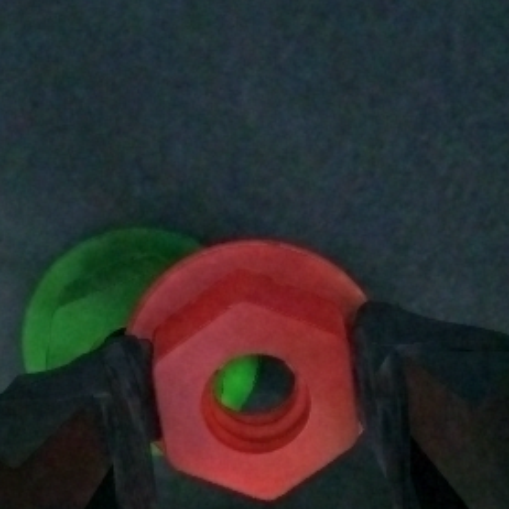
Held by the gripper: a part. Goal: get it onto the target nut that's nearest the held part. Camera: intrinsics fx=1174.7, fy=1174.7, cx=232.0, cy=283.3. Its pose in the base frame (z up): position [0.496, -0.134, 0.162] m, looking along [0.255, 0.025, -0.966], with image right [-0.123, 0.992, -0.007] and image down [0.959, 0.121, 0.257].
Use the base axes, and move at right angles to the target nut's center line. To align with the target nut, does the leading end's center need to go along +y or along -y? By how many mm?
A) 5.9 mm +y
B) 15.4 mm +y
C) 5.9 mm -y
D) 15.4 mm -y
D
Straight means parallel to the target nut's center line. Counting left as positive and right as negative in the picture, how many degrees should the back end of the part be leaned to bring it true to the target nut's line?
2°
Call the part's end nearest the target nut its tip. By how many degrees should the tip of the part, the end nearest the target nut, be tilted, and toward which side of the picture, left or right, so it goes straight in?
2° to the right
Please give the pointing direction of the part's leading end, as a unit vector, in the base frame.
[-0.06, -0.03, -1.00]
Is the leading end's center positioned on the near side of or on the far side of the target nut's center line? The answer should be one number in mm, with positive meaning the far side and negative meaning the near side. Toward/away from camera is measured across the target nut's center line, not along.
-3.6
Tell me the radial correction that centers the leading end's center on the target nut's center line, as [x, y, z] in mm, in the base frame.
[3.6, -15.4, 0.0]
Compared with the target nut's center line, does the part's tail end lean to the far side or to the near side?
Far side
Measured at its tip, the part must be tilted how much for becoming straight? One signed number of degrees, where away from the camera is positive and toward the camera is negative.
+4°
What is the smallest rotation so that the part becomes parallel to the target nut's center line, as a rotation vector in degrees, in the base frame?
[2, -4, 0]
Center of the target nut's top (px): [134, 370]
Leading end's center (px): [253, 362]
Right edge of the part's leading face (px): [382, 376]
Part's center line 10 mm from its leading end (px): [255, 393]
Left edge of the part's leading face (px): [122, 348]
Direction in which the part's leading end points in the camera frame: [-0.01, -0.32, 0.95]
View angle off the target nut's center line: 20 deg
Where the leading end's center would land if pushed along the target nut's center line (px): [252, 359]
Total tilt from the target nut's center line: 4 deg
